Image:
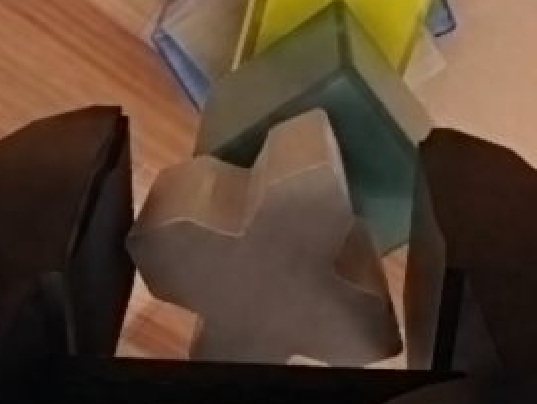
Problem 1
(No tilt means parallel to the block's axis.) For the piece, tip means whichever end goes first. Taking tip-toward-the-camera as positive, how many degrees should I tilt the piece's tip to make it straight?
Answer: 13 degrees
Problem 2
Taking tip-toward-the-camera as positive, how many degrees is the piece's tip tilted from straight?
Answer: -13 degrees
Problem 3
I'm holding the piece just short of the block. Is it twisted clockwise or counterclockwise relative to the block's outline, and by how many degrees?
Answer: Clockwise, 15 degrees.
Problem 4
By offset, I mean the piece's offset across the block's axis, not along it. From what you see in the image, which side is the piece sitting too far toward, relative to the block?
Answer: The left
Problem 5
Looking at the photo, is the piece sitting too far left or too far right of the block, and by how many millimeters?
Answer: Too far left, 7.6 mm
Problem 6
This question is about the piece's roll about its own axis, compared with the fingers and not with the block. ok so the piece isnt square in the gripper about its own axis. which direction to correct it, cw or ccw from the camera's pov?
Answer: cw
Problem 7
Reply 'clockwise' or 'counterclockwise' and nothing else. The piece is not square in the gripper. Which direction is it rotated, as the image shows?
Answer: counterclockwise
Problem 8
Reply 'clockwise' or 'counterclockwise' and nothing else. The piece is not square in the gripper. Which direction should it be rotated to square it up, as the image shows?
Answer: clockwise
